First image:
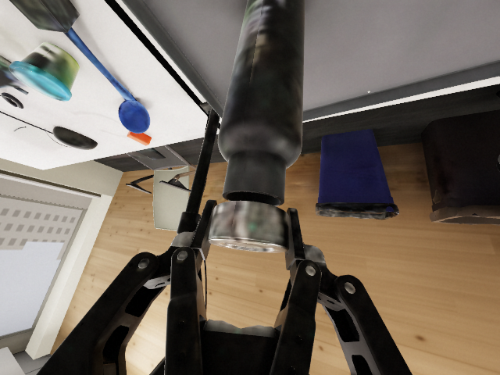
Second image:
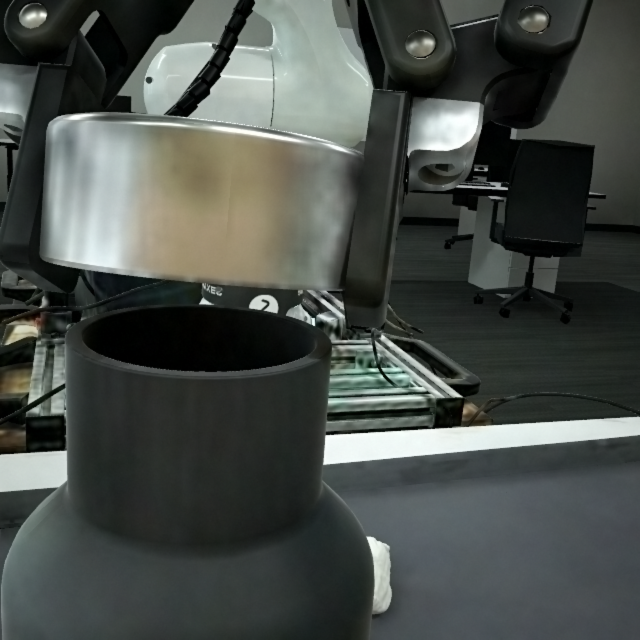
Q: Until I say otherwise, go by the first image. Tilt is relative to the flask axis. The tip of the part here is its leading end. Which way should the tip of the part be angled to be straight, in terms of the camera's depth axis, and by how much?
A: Toward the camera, 9°
